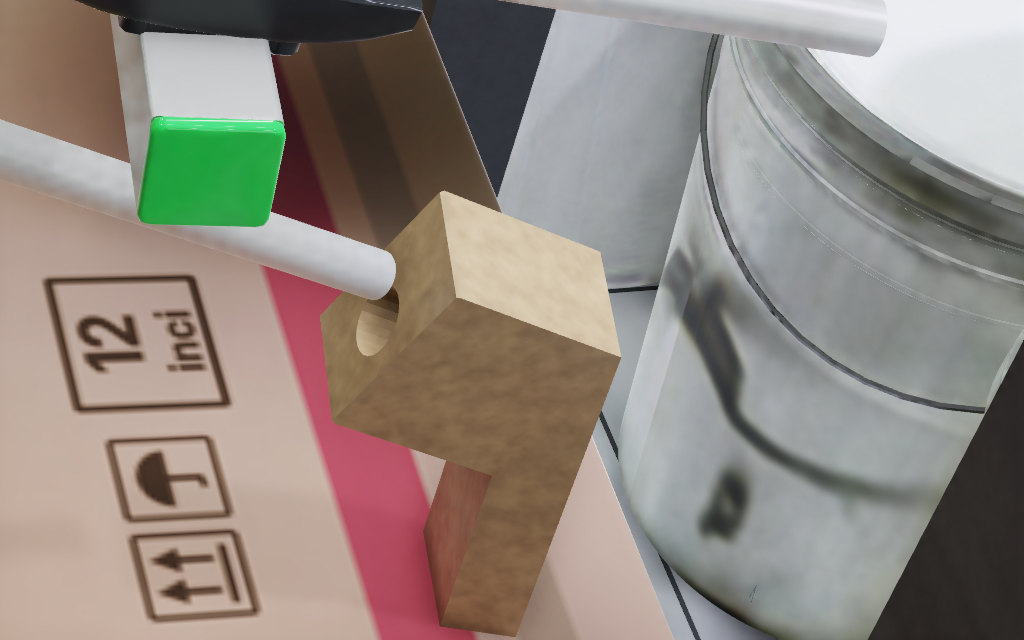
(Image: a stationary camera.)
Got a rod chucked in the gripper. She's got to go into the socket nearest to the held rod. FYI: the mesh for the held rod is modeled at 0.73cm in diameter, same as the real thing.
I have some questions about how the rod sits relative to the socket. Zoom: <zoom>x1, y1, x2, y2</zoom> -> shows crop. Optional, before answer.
<zoom>210, 60, 590, 440</zoom>
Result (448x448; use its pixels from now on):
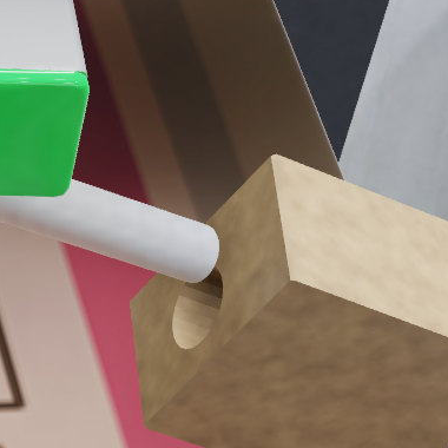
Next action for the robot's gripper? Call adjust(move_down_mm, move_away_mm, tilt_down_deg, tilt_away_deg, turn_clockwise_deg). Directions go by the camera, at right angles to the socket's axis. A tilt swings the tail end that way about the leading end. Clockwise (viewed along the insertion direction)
adjust(6.1, 6.0, -1, 13, 0)
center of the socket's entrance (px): (197, 306)
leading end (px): (197, 253)
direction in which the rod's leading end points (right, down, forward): [0.67, 0.22, 0.70]
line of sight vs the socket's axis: 61 deg
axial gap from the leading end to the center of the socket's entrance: 6 mm
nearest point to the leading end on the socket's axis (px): (158, 292)
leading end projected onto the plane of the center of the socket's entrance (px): (237, 268)
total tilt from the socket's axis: 13 deg
